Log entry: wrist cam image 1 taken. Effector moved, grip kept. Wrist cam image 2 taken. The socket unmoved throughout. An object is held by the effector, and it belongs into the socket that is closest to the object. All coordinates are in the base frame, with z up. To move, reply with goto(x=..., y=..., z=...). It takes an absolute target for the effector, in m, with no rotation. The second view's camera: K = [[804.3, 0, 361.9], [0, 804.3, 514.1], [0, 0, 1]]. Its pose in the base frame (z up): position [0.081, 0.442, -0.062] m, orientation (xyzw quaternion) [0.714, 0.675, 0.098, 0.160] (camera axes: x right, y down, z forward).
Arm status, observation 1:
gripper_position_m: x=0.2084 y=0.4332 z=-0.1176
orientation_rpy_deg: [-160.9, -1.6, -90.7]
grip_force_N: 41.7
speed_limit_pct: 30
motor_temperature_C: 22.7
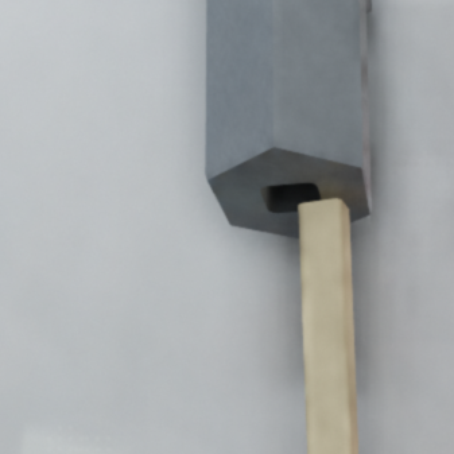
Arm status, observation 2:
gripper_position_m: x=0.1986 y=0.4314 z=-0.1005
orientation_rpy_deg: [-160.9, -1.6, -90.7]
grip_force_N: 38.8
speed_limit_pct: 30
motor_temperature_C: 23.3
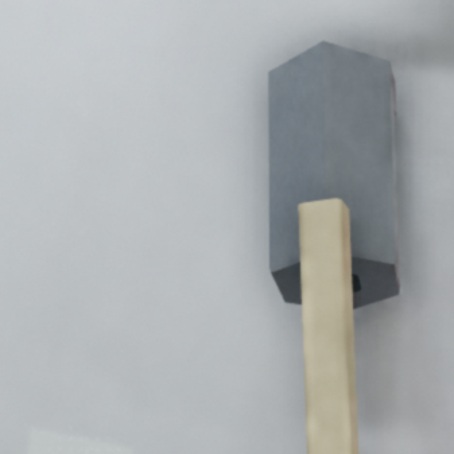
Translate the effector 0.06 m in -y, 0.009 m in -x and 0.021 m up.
goto(x=0.1896, y=0.3714, z=-0.0795)
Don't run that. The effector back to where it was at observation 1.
goto(x=0.2084, y=0.4332, z=-0.1176)
